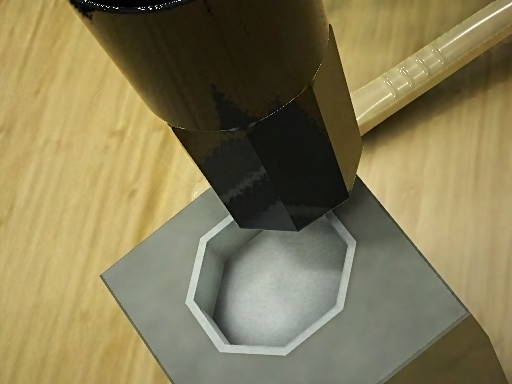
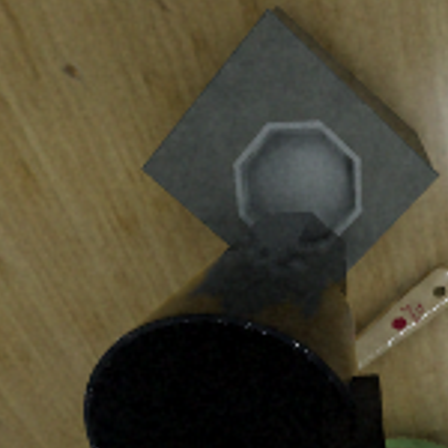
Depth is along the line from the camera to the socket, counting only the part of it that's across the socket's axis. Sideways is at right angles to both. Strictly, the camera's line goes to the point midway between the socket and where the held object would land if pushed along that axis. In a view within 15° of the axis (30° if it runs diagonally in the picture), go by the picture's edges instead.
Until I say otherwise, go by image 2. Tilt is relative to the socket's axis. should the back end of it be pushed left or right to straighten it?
right
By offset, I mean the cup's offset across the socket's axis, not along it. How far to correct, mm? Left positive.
-1.7 mm
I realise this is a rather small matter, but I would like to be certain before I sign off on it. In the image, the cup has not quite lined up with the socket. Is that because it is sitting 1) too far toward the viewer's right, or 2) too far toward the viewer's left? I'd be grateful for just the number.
2
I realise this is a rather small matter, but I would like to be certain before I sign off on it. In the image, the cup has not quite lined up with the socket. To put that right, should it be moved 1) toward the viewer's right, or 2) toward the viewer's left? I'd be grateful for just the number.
1
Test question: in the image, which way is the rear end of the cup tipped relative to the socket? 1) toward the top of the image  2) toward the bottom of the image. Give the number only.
2
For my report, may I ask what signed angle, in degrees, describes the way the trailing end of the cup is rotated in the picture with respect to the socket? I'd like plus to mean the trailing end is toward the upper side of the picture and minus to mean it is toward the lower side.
-9°
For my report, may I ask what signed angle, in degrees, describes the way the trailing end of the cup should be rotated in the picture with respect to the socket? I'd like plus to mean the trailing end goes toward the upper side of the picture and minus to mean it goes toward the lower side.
+9°
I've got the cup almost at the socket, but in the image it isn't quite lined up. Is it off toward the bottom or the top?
bottom
